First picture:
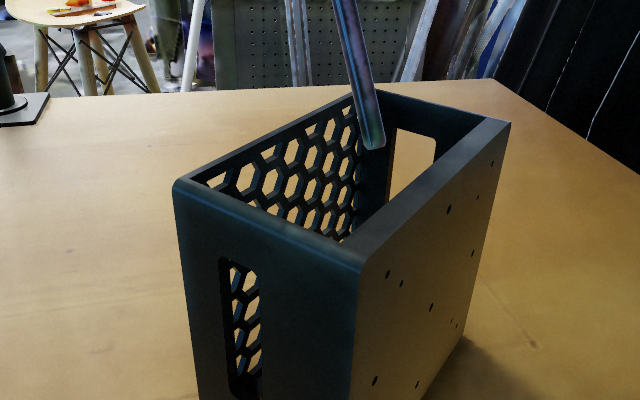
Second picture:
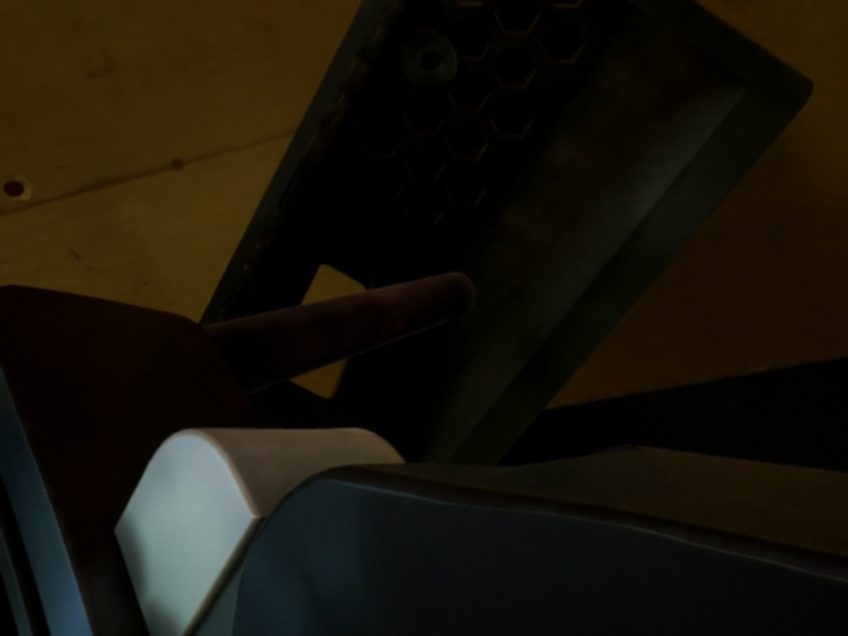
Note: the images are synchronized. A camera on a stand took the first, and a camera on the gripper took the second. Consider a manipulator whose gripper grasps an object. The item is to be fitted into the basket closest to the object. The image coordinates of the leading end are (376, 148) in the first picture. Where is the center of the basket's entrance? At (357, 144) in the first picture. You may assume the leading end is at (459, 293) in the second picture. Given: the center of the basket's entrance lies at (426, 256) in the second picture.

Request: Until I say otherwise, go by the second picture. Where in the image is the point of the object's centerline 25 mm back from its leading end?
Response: (412, 307)
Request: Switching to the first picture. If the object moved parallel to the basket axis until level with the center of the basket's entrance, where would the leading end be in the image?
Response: (375, 153)
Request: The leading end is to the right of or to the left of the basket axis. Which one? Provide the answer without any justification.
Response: Right
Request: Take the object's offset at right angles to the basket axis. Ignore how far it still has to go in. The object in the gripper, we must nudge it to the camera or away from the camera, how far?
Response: Away from the camera, 7 mm.
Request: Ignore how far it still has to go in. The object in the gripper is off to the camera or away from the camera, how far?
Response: To the camera, 7 mm.
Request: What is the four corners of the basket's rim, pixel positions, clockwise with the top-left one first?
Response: (188, 179), (367, 87), (487, 117), (340, 243)
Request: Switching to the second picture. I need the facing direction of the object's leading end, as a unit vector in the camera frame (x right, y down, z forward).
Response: [0.38, -0.13, 0.92]
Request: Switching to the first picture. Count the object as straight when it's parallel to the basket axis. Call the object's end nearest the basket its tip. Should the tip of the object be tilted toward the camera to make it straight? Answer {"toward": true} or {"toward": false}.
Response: {"toward": false}
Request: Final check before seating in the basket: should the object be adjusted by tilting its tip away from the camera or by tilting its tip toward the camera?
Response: It should be adjusted by tilting its tip 21° away from the camera.
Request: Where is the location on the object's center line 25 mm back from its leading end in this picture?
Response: (362, 84)
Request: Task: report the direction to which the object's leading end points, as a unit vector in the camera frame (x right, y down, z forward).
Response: [0.23, 0.96, 0.14]
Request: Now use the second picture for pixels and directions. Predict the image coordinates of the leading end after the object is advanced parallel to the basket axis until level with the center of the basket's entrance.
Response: (460, 289)
